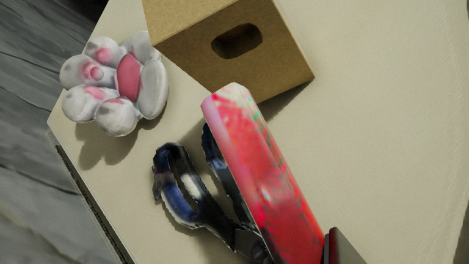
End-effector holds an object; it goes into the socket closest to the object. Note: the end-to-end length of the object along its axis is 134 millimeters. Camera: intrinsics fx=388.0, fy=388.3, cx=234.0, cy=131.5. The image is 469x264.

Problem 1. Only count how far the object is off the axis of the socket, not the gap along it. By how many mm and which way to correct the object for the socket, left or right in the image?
13.5 mm right
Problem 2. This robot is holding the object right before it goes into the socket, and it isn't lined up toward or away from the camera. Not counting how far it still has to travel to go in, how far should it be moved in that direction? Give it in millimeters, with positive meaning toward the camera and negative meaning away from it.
+2.2 mm
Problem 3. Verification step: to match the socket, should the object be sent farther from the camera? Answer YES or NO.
NO
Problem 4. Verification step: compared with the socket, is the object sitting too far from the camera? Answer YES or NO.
YES
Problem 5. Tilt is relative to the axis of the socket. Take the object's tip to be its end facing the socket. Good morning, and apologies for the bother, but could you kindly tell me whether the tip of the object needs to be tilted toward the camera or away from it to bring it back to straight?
Away
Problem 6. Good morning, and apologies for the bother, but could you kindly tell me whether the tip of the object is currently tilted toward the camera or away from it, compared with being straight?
Toward
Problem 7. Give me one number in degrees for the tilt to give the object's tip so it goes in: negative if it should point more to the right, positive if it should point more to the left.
-10°
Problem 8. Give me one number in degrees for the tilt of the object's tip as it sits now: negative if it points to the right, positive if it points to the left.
+10°
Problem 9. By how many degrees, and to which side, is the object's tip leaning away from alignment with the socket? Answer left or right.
10 degrees, left
